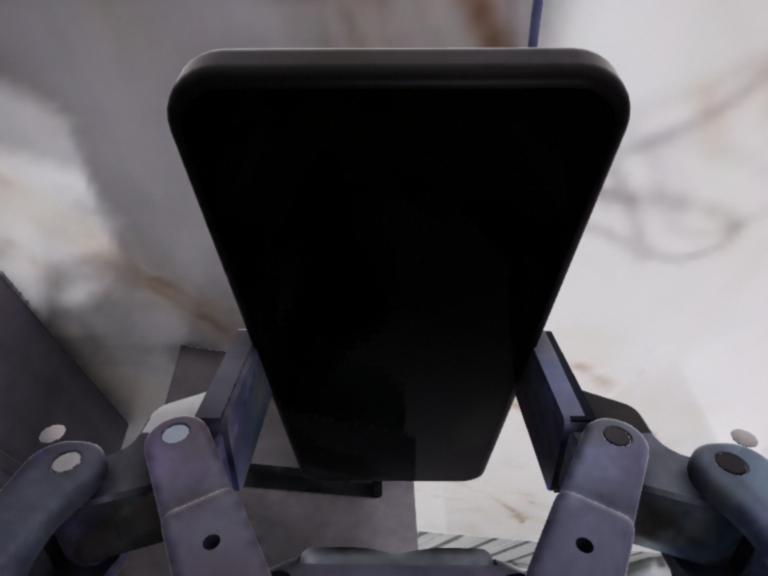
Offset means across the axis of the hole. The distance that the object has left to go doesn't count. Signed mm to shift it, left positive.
32 mm
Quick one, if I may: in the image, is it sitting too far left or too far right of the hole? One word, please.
right
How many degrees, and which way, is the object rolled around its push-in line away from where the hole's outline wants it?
2° clockwise.
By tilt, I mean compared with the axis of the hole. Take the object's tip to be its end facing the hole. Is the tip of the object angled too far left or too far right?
Too far right
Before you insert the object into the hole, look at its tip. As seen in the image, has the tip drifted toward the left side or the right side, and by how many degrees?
The right side, 20 degrees
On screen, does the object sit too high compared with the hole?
No
